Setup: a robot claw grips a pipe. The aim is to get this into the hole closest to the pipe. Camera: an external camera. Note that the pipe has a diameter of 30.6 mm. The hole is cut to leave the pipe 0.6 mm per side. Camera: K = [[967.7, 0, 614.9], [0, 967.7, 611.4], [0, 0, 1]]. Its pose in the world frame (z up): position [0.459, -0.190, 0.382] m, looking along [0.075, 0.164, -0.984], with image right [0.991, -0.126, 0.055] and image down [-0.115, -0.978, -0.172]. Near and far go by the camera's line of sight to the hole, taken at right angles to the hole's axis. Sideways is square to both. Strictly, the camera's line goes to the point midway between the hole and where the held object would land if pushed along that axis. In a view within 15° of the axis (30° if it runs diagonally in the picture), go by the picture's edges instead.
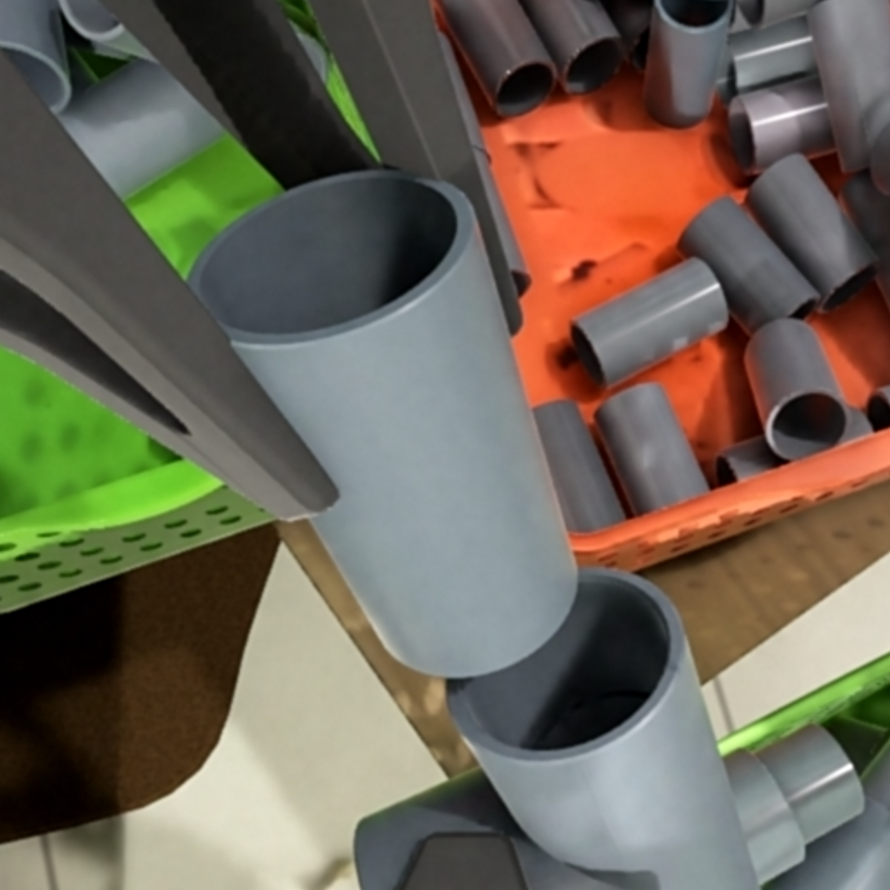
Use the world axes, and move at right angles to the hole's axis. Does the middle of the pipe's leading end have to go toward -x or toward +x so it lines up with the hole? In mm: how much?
+x, 8.8 mm
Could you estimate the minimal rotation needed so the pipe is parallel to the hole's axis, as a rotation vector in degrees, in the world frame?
[-5, -4, 2]
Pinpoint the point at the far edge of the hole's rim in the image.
(527, 590)
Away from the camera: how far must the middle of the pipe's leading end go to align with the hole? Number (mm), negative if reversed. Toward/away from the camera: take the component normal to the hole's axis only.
-7.8
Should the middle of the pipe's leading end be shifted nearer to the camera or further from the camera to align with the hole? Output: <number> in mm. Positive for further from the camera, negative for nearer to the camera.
-7.8
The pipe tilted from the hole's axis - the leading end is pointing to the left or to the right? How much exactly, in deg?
Left, 3°
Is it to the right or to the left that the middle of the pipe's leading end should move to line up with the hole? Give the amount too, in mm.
Right, 7.2 mm
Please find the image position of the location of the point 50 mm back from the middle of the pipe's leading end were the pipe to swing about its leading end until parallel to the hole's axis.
(319, 291)
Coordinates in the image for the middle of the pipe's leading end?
(475, 591)
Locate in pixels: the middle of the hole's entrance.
(562, 656)
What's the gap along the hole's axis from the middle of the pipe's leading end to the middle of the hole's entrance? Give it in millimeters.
12.8 mm
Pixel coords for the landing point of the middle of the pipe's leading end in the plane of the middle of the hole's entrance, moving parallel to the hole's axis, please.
(503, 644)
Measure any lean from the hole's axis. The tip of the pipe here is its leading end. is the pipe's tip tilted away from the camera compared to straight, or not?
yes
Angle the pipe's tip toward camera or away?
toward
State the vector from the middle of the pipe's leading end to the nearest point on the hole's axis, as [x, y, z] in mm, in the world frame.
[8.8, -3.6, 4.7]
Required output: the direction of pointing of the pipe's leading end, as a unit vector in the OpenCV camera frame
[0.15, 0.60, 0.79]
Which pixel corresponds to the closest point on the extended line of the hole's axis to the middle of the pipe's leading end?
(537, 602)
